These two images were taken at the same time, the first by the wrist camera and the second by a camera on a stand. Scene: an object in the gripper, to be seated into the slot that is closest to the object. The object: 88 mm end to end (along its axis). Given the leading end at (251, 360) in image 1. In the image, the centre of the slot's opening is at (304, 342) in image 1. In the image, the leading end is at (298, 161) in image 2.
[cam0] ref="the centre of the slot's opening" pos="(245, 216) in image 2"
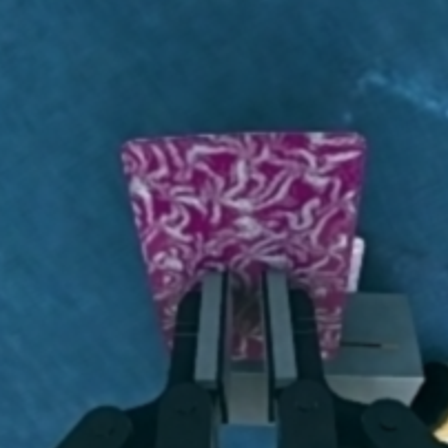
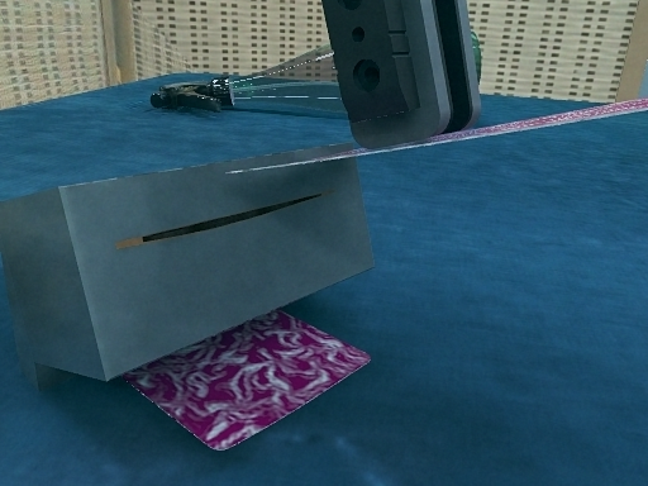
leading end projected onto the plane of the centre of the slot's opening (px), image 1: (251, 365)
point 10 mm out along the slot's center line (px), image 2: (271, 213)
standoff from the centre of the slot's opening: 0.3 cm
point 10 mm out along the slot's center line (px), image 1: (307, 325)
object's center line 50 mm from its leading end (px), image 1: (247, 254)
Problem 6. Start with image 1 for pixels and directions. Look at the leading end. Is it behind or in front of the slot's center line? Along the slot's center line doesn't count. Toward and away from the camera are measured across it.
in front
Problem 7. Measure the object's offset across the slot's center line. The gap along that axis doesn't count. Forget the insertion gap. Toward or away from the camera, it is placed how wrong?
Too much toward the camera
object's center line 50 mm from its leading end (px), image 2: (475, 131)
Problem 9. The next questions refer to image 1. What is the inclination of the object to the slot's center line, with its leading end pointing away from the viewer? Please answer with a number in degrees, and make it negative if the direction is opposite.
0
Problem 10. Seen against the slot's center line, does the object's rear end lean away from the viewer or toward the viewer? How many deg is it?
0°
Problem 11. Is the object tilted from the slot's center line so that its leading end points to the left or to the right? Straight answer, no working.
right
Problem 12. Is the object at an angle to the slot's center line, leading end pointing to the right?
yes
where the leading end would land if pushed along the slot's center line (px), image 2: (289, 162)
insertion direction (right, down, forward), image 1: [-0.04, 0.67, 0.74]
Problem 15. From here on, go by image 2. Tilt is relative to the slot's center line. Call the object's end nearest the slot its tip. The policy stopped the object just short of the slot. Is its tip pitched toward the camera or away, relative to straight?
Its tip is pitched toward the camera.
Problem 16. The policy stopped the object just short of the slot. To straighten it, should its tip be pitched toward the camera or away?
Its tip should be pitched away from the camera.
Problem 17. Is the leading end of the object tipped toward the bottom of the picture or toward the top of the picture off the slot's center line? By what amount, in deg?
up, 1°
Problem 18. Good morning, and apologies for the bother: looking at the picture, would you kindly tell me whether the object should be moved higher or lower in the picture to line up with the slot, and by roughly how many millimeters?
Lower, by 12 mm
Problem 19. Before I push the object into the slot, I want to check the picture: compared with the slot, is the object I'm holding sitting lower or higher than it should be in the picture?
higher
